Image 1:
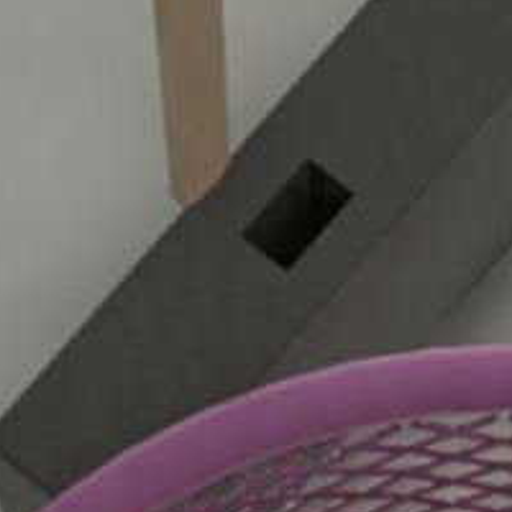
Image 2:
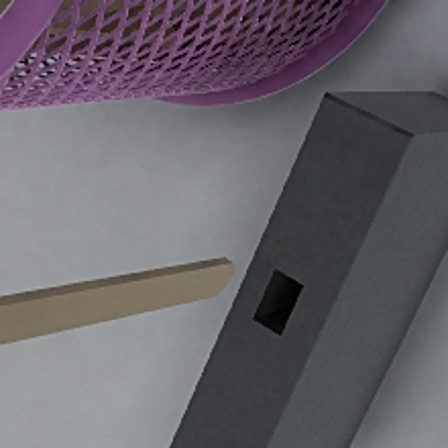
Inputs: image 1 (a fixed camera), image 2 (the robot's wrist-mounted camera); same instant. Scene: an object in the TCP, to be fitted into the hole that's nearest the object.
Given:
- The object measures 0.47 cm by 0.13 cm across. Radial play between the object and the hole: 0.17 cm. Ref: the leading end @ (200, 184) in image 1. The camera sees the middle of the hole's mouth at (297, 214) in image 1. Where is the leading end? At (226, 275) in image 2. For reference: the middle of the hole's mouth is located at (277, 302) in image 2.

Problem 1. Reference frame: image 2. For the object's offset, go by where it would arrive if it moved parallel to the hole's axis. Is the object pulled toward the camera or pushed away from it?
pulled

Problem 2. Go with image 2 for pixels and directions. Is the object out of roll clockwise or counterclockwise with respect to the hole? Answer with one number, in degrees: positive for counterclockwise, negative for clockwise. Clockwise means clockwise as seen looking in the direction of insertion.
-4

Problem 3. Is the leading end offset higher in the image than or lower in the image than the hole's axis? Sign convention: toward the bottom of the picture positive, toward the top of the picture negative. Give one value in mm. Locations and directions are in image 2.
-5.1
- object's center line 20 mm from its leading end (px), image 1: (194, 98)
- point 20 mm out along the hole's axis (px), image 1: (293, 128)
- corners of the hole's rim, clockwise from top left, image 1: (308, 157), (355, 194), (286, 272), (239, 235)
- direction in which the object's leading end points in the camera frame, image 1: [0.05, 0.21, 0.98]
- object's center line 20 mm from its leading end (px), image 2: (134, 294)
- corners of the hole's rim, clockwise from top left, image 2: (275, 268), (304, 285), (280, 336), (252, 319)
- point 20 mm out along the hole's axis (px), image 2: (208, 325)
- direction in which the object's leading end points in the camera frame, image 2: [0.60, -0.04, 0.80]
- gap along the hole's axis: 24.4 mm
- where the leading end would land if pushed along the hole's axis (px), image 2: (310, 252)
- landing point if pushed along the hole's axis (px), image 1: (212, 287)
